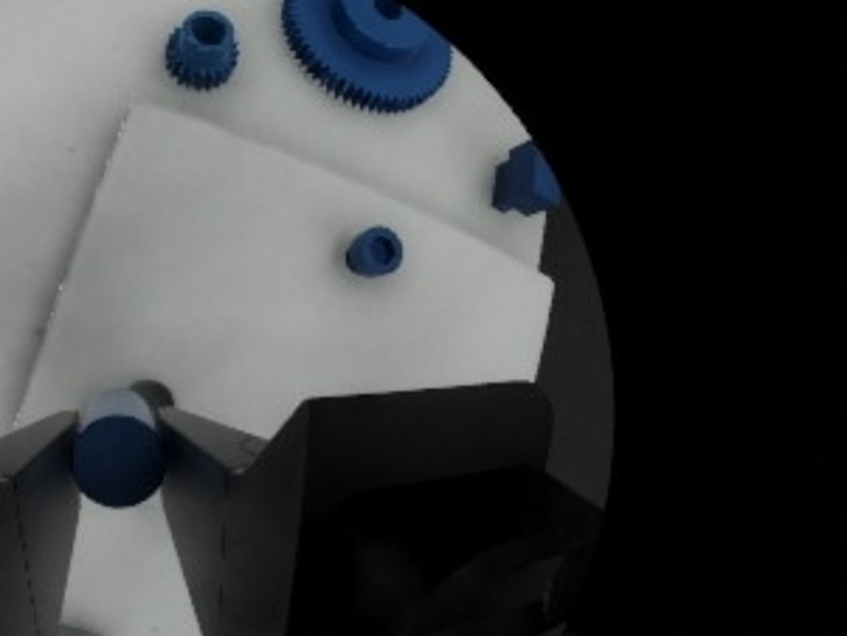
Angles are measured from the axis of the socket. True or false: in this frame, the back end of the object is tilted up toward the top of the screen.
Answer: False
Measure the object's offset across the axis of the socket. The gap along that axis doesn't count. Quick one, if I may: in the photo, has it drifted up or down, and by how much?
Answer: Down, 1.4 mm
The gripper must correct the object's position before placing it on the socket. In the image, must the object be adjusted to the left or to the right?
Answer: To the right
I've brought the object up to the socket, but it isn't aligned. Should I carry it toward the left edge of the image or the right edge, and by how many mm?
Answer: The right edge, 7.5 mm
